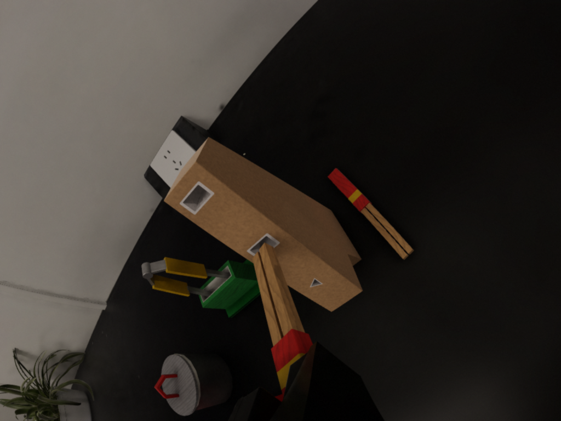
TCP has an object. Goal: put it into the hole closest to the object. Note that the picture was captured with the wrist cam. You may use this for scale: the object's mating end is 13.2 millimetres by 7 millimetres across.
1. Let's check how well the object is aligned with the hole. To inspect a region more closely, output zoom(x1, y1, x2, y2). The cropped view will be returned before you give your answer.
zoom(200, 200, 310, 310)
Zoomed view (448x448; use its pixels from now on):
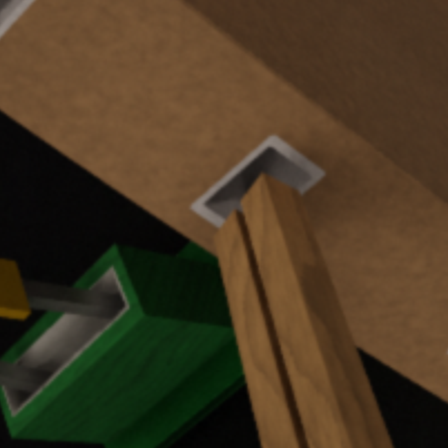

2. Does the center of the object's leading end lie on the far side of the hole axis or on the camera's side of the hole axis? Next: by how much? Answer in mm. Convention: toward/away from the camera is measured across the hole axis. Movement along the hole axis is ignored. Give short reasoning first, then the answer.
Leading end at (256, 214), hole at (257, 190)
Gap along the axis ≈ 8.2 mm
Pushed straight in, it lands at (254, 179)
Its miss has a component of 11.1 px towards the camera
Scale that way ≈ 5.05 px/mm
Offset = 11.1 / 5.05 = 2.2 mm
=> camera's side, 2.2 mm

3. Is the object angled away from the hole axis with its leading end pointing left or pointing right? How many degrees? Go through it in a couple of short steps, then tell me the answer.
Leading end at (256, 214)
30 mm back along its center line: (293, 341)
If it were straight, that would be at (265, 364)
The difference has a component of 29.2 px right
At about 7.9 px/mm, that's 29.2 / 7.9 = 3.7 mm
Its back end leans asin(3.7 / 30) = 7° that way, so its leading end points left
=> left, 7°

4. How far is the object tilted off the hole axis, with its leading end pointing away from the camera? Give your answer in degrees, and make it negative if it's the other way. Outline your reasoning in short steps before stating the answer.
If it were straight, the object would be seen about 40° from end-on
It's seen about 34° from end-on
Its back end leans 40 - 34 = 6° towards the camera, so its leading end points away from the camera
=> 6

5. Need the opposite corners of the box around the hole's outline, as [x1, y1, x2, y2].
[202, 145, 313, 233]

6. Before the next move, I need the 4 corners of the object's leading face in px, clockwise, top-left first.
(262, 170), (300, 191), (250, 255), (211, 236)

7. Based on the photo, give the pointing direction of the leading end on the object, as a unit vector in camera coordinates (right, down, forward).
[-0.21, -0.41, 0.89]

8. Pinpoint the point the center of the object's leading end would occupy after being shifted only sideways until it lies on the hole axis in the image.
(259, 225)

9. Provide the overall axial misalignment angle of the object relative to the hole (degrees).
10°
